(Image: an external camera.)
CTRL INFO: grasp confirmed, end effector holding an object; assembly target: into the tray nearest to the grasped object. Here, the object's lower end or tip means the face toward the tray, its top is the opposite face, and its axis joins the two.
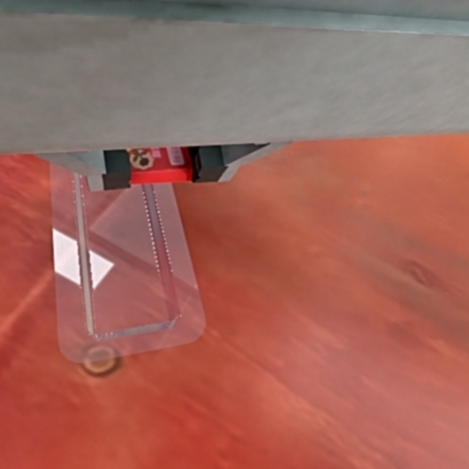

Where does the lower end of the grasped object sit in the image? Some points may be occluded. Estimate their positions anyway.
[158, 165]
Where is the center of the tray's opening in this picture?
[113, 180]
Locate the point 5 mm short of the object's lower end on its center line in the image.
[159, 157]
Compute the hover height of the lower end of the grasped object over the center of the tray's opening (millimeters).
5.4 mm
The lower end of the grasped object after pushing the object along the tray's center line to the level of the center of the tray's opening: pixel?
[157, 175]
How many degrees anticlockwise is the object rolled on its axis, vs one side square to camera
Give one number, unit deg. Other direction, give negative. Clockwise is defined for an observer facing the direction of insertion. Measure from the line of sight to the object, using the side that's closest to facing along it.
+14
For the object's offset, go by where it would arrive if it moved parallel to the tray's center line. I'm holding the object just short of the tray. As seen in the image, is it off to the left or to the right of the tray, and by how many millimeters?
To the right, 17.3 mm
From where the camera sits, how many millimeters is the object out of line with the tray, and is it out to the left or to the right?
17.3 mm, to the right
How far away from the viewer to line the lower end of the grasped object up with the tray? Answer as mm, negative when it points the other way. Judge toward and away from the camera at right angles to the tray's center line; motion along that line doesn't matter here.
-3.7
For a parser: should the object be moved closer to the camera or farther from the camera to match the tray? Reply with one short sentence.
It should be moved closer to the camera.
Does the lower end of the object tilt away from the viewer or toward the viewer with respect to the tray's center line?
away
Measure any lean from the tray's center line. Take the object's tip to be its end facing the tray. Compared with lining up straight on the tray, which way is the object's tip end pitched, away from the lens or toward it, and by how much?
Away from the lens, 7°
